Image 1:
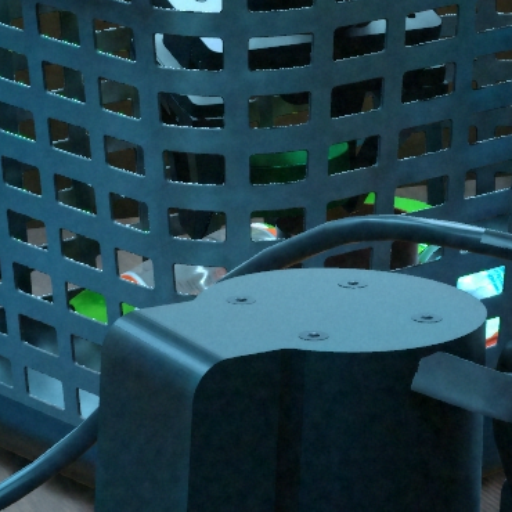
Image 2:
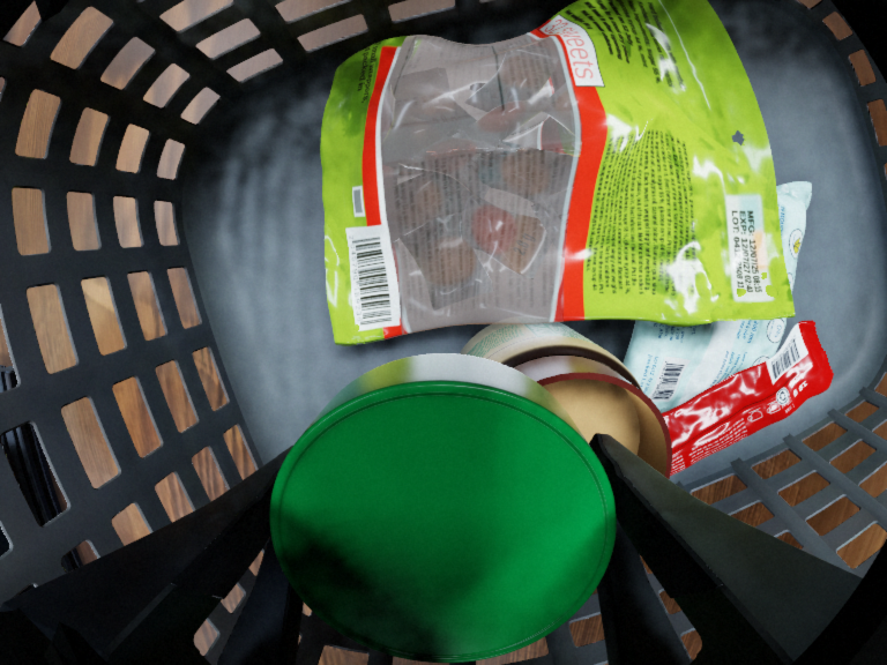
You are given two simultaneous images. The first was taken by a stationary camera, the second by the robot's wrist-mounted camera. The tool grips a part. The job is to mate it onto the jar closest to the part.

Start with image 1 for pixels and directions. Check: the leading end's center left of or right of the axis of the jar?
Left

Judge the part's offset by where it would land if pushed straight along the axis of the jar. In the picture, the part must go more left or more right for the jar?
More right

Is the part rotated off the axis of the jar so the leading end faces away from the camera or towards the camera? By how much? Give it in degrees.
1.3 degrees towards

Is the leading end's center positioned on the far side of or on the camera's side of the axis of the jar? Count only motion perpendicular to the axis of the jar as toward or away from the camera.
Camera's side

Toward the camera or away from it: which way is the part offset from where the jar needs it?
Toward

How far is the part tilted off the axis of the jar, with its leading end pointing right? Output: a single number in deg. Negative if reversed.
1.1
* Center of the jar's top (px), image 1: (346,221)
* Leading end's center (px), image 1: (270,196)
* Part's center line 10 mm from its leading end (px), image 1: (269,173)
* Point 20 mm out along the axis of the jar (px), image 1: (346,175)
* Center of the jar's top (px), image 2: (570,481)
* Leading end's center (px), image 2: (444,498)
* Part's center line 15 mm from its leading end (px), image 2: (442,535)
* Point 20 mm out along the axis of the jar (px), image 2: (591,523)
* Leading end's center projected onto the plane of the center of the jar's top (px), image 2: (445,470)
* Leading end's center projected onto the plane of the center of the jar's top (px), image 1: (270,228)

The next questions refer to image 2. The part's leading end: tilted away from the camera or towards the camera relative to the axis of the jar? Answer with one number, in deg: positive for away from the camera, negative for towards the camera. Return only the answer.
1.7

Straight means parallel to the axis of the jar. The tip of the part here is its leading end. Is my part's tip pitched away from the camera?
Yes.
